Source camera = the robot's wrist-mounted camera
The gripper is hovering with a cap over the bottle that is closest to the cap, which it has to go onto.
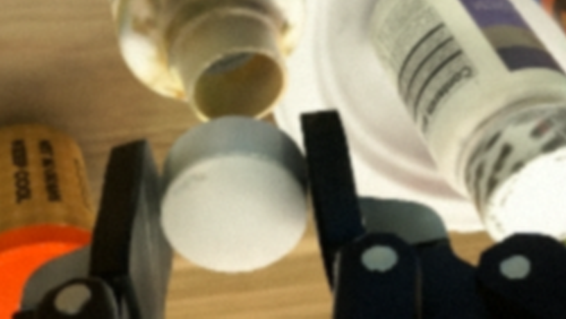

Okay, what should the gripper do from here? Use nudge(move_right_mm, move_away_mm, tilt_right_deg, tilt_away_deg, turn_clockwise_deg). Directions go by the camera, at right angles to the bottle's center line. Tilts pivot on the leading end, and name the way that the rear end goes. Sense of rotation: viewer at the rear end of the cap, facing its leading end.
nudge(6.7, 0.0, 11, 13, 0)
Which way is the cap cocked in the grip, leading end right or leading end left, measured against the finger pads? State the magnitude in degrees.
1° right
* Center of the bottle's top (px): (239, 88)
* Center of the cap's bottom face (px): (234, 176)
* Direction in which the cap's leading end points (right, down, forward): [-0.02, -0.45, 0.90]
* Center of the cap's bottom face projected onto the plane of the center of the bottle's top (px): (208, 100)
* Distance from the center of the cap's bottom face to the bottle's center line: 0.7 cm
